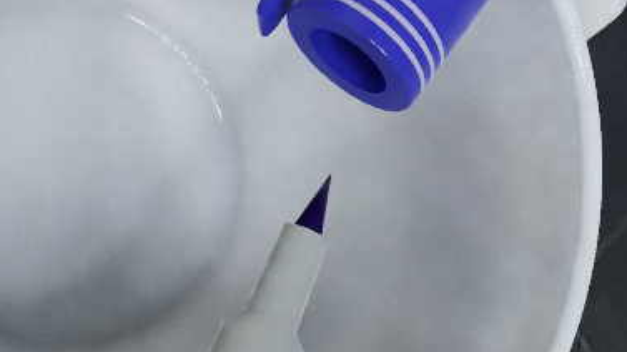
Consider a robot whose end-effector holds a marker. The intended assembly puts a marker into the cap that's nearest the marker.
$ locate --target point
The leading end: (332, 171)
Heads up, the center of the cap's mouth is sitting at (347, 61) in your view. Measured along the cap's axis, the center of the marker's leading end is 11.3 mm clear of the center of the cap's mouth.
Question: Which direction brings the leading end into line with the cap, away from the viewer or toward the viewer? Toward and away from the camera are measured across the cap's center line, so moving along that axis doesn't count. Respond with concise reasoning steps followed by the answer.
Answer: Leading end at (332, 171), cap at (347, 61)
Gap along the axis ≈ 11.3 mm
Pushed straight in, it lands at (387, 98)
Its miss has a component of 5.0 px away from the viewer
Scale that way ≈ 3.06 px/mm
Offset = 5.0 / 3.06 = 1.6 mm
Final answer: toward

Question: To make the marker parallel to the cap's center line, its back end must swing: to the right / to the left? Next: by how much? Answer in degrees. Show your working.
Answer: Leading end at (332, 171)
20 mm back along its center line: (266, 329)
If it were straight, that would be at (228, 307)
The difference has a component of 43.9 px to the right
At about 8.87 px/mm, that's 43.9 / 8.87 = 4.9 mm
Its back end leans asin(4.9 / 20) = 14° that way, so its leading end points to the left
Final answer: left, 14°

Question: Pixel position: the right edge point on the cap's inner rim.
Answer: (384, 90)

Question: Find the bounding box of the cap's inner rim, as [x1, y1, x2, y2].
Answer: [309, 28, 385, 92]

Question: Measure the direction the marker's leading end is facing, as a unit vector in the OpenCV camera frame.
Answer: [0.37, -0.91, 0.20]

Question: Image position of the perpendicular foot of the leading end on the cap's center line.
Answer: (290, 134)
